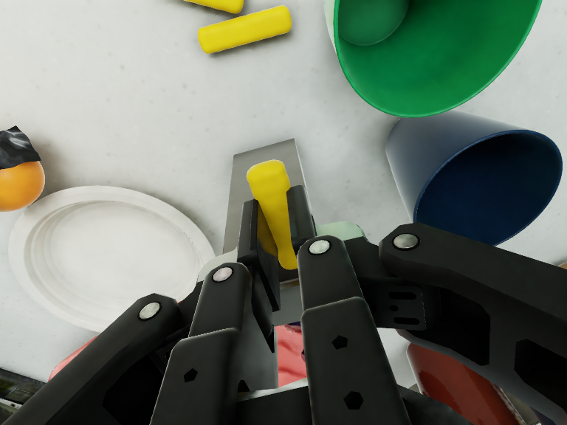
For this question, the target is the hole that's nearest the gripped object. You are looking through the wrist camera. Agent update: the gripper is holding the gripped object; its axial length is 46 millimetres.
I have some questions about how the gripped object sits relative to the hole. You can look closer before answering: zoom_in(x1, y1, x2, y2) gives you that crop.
zoom_in(220, 140, 380, 300)
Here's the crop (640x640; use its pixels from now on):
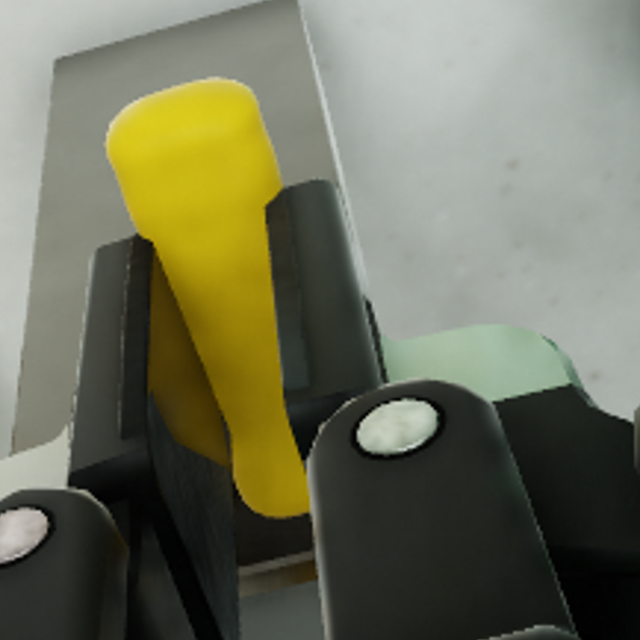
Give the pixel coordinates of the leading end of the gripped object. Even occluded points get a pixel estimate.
(312, 494)
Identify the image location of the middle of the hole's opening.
(270, 517)
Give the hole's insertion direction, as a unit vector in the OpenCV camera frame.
[0.26, 0.77, 0.59]
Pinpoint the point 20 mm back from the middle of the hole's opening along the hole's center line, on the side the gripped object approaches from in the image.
(216, 375)
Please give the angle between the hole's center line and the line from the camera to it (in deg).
45
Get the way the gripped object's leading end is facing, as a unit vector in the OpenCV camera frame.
[0.28, 0.82, 0.50]
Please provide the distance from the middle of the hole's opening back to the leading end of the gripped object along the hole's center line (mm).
1.2
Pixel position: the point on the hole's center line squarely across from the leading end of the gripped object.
(267, 509)
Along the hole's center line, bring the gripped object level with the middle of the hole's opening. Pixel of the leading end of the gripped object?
(315, 502)
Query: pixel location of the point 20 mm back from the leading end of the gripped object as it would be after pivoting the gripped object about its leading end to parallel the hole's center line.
(262, 349)
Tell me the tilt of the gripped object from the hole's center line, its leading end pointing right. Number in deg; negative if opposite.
0
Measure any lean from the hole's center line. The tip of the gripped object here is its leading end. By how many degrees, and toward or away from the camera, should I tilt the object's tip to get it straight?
6 degrees, away from the camera.
